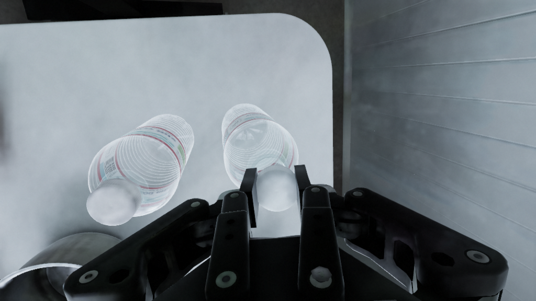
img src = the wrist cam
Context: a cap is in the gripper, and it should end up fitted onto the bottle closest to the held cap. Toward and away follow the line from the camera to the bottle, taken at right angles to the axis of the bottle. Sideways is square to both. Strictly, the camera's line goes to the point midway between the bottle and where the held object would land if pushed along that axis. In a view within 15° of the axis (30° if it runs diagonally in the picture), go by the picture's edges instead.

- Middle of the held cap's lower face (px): [276, 185]
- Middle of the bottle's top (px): [269, 173]
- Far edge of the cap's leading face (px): [285, 203]
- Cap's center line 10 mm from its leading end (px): [276, 190]
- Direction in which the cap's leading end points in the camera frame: [0.03, -0.19, 0.98]
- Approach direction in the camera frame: [-0.19, -0.28, 0.94]
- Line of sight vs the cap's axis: 19 degrees
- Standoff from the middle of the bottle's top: 16.1 mm
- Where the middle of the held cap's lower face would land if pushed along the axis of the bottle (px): [271, 176]
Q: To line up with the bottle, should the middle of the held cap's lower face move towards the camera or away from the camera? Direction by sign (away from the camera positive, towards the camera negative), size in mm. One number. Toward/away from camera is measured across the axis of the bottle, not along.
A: -2.4
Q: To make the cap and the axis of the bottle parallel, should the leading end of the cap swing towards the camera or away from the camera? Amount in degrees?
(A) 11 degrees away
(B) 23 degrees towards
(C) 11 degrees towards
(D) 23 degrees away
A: C
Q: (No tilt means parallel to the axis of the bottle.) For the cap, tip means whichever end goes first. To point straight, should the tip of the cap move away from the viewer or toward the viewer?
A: toward
